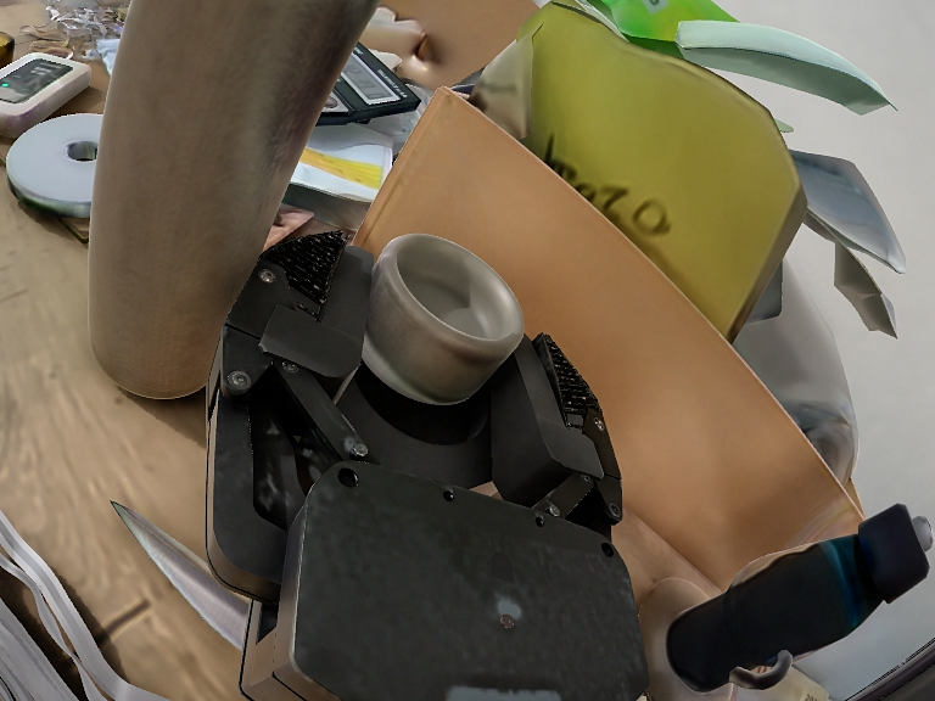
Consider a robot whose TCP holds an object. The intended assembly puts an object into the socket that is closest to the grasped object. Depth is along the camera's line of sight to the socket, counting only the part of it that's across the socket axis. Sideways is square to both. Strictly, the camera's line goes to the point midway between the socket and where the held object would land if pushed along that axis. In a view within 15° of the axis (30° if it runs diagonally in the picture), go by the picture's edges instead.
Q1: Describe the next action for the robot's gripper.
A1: Move the object 10 mm right and 11 mm towards the camera. Then guide it straight in.
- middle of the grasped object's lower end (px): [415, 347]
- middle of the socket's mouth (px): [423, 376]
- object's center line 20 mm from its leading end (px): [439, 314]
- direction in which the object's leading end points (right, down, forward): [-0.52, 0.63, 0.57]
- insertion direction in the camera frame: [-0.53, 0.62, 0.58]
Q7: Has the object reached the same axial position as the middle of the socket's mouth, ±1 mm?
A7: yes
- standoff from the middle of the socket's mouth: 1 mm
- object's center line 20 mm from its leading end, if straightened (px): [439, 315]
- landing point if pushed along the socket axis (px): [414, 348]
